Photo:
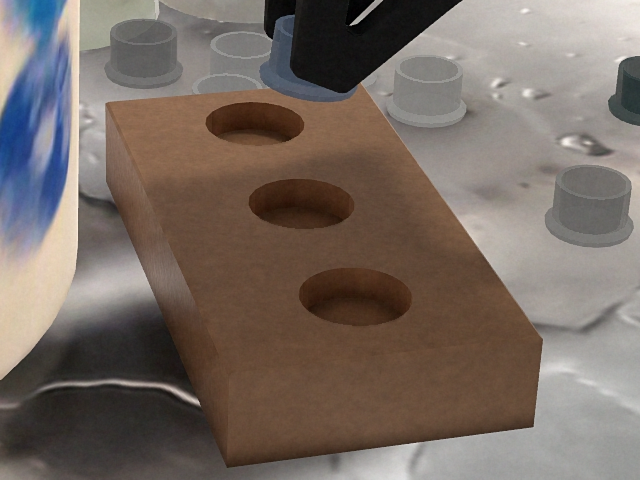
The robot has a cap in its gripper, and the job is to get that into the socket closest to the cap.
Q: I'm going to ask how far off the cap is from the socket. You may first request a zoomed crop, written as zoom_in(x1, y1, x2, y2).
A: zoom_in(120, 0, 430, 310)
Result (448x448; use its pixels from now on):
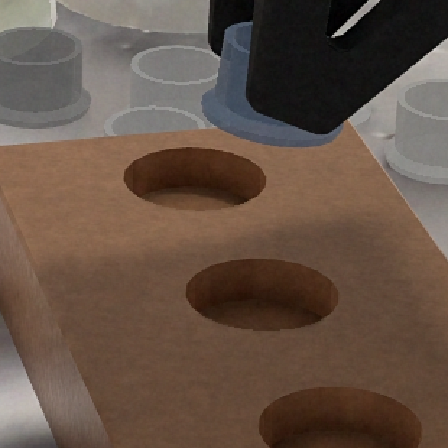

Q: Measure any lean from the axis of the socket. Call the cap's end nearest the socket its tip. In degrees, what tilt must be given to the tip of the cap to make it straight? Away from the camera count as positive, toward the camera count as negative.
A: +4°

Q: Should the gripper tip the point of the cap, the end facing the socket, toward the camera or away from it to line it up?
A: Away from it

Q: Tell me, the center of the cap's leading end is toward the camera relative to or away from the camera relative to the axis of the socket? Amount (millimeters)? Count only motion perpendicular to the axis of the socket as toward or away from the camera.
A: 1.7 mm away

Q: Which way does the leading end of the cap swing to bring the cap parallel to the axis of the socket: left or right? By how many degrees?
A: 7° right

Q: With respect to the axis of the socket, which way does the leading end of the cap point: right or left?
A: left

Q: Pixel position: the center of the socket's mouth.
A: [262, 293]

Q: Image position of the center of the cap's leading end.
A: [271, 120]

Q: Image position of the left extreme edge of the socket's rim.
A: [184, 290]

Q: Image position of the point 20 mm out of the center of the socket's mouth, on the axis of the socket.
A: [266, 183]

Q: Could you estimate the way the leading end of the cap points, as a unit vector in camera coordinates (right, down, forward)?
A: [-0.17, 0.89, 0.42]

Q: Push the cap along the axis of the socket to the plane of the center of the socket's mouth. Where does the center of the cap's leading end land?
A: [264, 288]

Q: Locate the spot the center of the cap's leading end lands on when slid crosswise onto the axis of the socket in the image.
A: [269, 124]
